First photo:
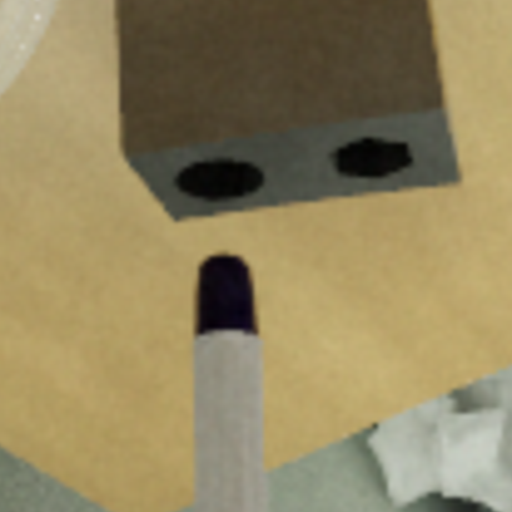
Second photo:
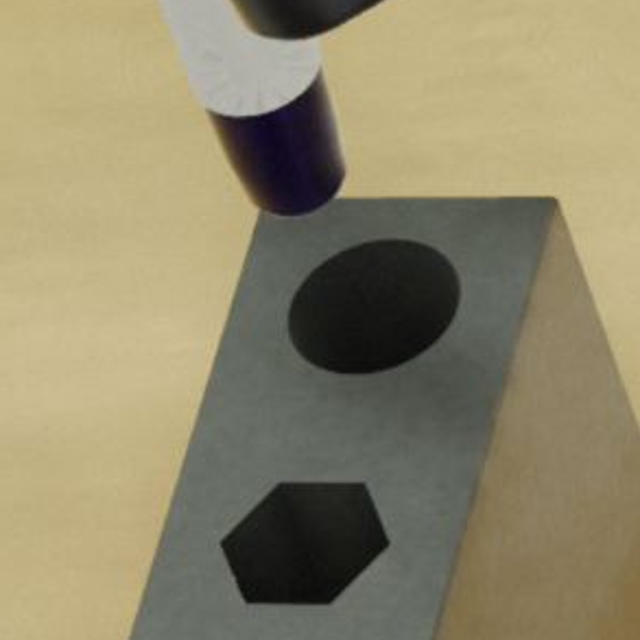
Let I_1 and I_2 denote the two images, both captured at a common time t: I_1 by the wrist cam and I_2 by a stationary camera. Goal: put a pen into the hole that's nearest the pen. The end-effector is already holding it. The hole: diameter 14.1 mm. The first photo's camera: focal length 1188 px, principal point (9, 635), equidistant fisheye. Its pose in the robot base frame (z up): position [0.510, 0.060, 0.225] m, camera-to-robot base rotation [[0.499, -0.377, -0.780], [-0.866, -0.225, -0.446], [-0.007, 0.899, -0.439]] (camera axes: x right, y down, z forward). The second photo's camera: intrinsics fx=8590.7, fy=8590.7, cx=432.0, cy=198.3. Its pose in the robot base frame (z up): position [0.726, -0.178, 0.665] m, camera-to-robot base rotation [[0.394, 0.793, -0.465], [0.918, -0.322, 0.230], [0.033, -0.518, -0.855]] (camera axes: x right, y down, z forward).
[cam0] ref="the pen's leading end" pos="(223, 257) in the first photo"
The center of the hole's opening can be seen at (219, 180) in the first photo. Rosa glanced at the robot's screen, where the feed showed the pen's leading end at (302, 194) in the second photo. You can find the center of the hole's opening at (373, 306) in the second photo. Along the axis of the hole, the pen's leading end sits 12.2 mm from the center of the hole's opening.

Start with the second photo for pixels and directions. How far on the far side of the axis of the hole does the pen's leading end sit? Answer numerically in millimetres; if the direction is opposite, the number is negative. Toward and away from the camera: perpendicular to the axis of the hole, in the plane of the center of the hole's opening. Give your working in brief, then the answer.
The second photo: leading end at (302, 194), hole at (373, 306)
The first photo: leading end at (223, 257), hole at (219, 180)
Let g be the gap along the axis, d the offset away from the second photo's camera, and s the offset to the right in the second photo
s ≈ -2.1 mm
In the second photo it looks 10.1 mm out along the axis: 0.7 g + 0.71 d = 10.1
In the first photo it looks -0.2 mm across the axis (right is positive): -0.73 d - 0.68 s = -0.2
Solving: g = 12.2 mm, d = 2.2 mm
Answer: 2.2
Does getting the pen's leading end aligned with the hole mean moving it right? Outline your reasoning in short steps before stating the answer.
Leading end at (302, 194), hole at (373, 306)
Gap along the axis ≈ 12.2 mm
Pushed straight in, it lands at (342, 297)
Its miss has a component of 26.4 px left
Scale that way ≈ 12.73 px/mm
Offset = 26.4 / 12.73 = 2.1 mm
Answer: Yes
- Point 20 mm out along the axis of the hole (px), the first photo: (226, 295)
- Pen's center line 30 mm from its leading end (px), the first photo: (228, 440)
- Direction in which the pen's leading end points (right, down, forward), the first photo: [0.02, -0.99, 0.11]
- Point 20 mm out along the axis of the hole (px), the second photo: (308, 135)
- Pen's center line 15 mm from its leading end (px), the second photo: (254, 61)
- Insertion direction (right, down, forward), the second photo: [0.25, 0.67, 0.70]
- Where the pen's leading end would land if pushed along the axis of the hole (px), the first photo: (219, 189)
